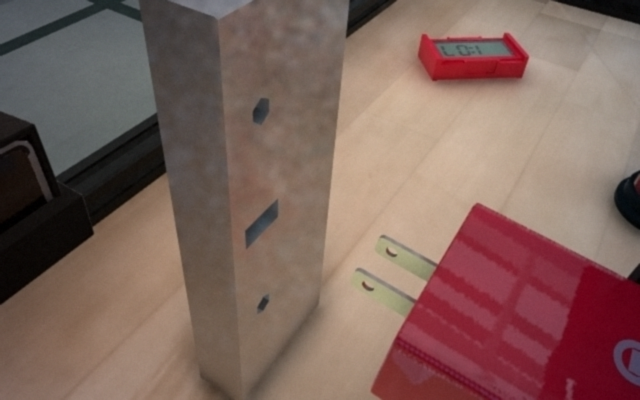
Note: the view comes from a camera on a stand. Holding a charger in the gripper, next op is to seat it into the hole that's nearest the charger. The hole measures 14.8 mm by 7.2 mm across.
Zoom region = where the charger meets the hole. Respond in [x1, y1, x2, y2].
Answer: [150, 10, 540, 400]
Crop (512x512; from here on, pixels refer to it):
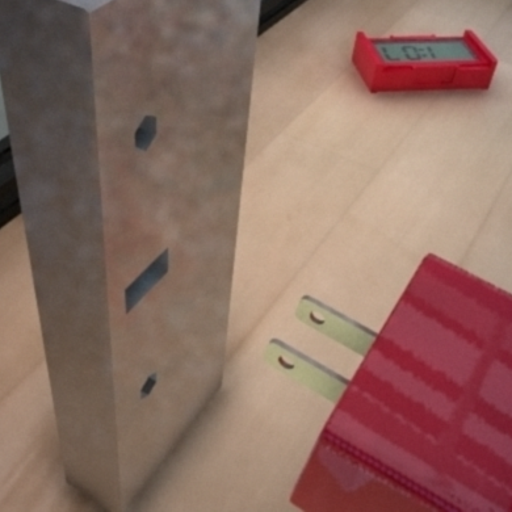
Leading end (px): (283, 325)
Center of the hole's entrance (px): (147, 280)
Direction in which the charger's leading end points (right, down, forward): [-0.84, -0.47, 0.27]
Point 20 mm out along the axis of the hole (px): (233, 322)
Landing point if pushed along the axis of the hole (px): (152, 263)

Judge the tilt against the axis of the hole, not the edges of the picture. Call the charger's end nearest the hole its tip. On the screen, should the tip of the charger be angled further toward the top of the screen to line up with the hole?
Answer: No

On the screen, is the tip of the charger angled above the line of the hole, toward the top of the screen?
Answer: Yes

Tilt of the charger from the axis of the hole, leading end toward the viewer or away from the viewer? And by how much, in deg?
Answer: 5 degrees toward

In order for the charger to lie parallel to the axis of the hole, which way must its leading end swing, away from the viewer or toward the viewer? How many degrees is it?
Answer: 5 degrees away

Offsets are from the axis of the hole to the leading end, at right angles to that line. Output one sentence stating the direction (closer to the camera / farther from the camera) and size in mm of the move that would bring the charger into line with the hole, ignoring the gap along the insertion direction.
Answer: Move it 1.5 mm farther from the camera.

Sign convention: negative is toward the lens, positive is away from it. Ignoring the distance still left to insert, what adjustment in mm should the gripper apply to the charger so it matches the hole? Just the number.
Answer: 1.5
